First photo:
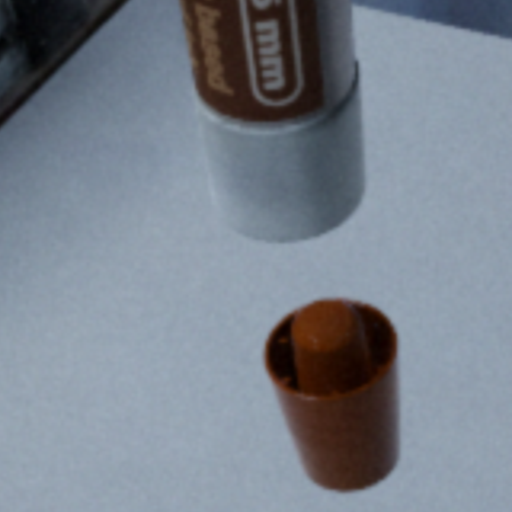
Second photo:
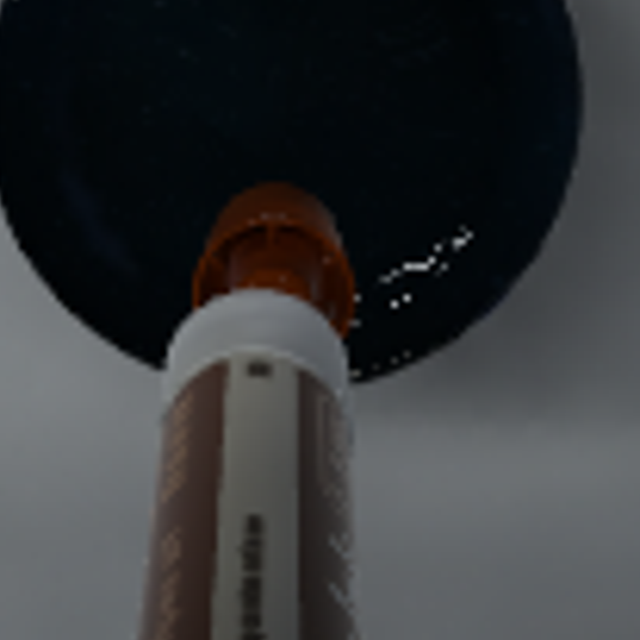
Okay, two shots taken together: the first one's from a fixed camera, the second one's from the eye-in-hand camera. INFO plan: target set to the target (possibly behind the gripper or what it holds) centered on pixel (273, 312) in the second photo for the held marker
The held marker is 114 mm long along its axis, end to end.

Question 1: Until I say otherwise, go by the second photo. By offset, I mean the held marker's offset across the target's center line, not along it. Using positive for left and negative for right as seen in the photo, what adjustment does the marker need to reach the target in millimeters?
-1.6 mm
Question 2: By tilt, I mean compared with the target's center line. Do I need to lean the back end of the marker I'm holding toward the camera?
Yes.
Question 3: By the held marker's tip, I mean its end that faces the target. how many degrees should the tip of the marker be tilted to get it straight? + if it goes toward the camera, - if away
-4°
